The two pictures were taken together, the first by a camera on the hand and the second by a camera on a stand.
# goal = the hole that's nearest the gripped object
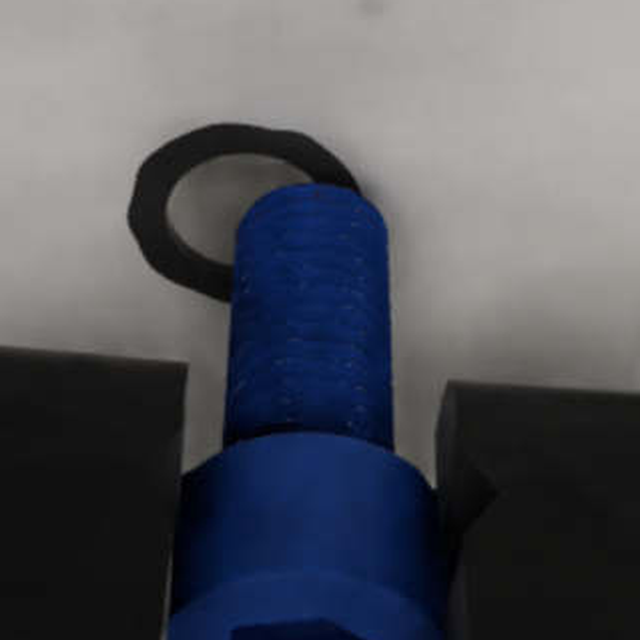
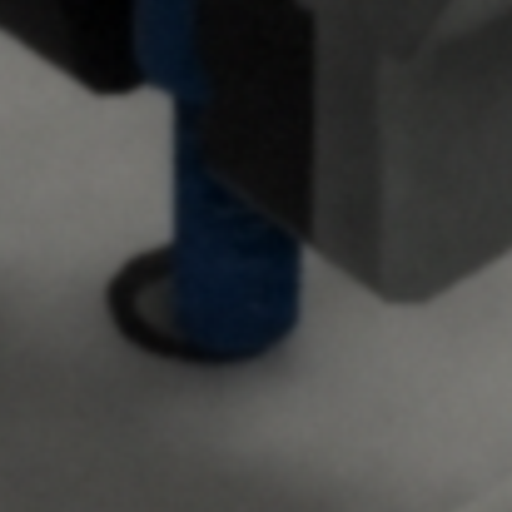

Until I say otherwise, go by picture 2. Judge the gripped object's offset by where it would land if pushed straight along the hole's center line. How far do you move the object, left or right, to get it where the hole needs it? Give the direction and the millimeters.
2 mm left
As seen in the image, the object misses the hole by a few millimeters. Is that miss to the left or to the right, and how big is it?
To the right, 2 mm
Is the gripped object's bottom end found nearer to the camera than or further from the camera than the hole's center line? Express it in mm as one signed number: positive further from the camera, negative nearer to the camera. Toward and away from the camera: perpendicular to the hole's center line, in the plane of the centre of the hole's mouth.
-3
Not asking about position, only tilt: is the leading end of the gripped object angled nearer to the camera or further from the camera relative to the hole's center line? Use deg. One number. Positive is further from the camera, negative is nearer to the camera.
0
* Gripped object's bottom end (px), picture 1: (312, 235)
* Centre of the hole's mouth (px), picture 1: (247, 217)
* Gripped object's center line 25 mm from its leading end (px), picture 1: (301, 608)
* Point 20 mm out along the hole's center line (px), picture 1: (230, 498)
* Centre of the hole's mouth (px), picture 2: (201, 300)
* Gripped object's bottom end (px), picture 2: (235, 314)
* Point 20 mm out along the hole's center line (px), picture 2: (205, 49)
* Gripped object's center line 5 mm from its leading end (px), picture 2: (237, 255)
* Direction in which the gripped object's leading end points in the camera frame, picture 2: [0.07, 0.81, 0.58]
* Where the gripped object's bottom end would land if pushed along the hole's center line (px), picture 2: (235, 326)
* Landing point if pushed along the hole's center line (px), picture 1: (312, 222)
